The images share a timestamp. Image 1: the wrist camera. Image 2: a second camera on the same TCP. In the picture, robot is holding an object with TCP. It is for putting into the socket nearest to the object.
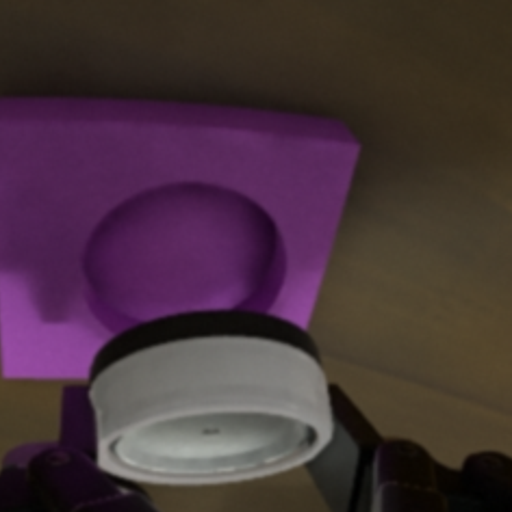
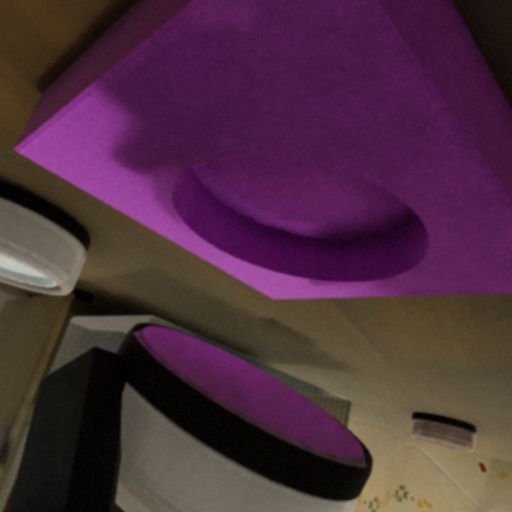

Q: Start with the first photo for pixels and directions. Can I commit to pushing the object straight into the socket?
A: Not yet. Swing the object's tail end 4.7° right and 20.6° closer to the camera, pivoting on its leading end. Shift the object 2.7 mm closer to the camera. Then slide it straight in.
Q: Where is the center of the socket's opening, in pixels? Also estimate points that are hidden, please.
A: x=184, y=274
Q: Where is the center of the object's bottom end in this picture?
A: x=204, y=366
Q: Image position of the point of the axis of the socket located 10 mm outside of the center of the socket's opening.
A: x=188, y=294
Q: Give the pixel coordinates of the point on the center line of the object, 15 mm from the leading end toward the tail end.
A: x=209, y=421
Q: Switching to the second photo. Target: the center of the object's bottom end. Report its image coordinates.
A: x=251, y=384
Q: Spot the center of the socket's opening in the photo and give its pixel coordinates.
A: x=293, y=232
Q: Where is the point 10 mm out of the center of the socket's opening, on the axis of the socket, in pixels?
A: x=283, y=269
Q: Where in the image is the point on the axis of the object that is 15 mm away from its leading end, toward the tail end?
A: x=219, y=445
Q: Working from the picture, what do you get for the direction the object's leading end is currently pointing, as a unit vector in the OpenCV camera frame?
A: [0.47, -0.88, 0.04]
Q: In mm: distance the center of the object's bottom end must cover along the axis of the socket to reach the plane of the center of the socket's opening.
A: 36.9 mm
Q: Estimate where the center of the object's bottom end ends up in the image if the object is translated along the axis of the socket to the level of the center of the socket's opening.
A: x=288, y=235
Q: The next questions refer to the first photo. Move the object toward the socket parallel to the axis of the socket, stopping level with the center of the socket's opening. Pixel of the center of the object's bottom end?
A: x=187, y=281
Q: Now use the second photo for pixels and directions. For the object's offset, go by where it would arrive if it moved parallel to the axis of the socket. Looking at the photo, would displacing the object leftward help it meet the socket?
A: No
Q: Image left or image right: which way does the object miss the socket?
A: Image left
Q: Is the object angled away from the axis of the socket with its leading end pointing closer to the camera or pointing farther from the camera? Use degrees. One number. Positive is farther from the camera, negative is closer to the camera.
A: -16.1
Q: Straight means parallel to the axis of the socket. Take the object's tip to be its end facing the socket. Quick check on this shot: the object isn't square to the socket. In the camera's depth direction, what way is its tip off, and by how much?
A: Toward the camera, 16.1°
